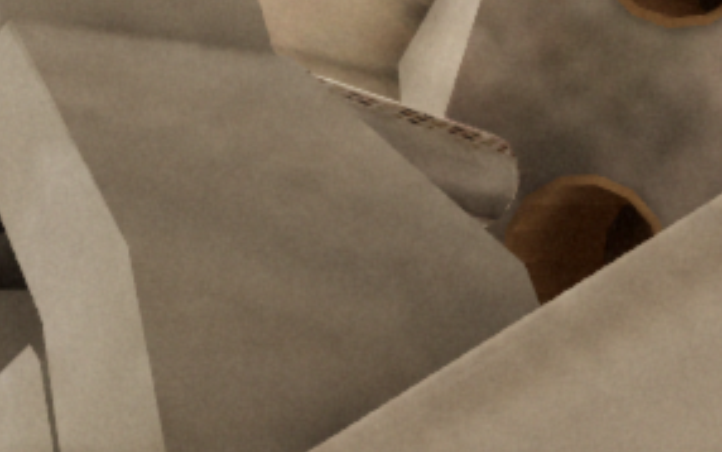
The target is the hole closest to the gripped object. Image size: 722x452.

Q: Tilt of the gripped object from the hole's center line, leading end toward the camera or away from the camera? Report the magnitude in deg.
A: 22° toward
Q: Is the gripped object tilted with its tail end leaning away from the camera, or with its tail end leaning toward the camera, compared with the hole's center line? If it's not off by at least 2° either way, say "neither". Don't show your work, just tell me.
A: Away
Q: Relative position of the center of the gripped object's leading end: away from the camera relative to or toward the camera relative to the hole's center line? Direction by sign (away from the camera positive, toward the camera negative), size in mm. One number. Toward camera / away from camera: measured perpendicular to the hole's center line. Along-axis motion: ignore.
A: 3.7
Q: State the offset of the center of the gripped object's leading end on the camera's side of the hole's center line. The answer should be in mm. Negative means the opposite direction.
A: -3.7
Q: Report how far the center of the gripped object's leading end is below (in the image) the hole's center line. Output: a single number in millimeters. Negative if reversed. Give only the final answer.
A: -5.9
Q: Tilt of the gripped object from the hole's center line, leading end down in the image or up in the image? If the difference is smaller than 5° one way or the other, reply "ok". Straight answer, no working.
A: Down
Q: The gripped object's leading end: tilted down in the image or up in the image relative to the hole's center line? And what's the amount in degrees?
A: 14° down
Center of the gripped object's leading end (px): [496, 184]
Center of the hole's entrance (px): [582, 260]
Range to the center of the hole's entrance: 12.0 cm
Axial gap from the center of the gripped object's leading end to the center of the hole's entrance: 6.2 mm
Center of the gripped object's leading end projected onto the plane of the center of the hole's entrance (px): [534, 186]
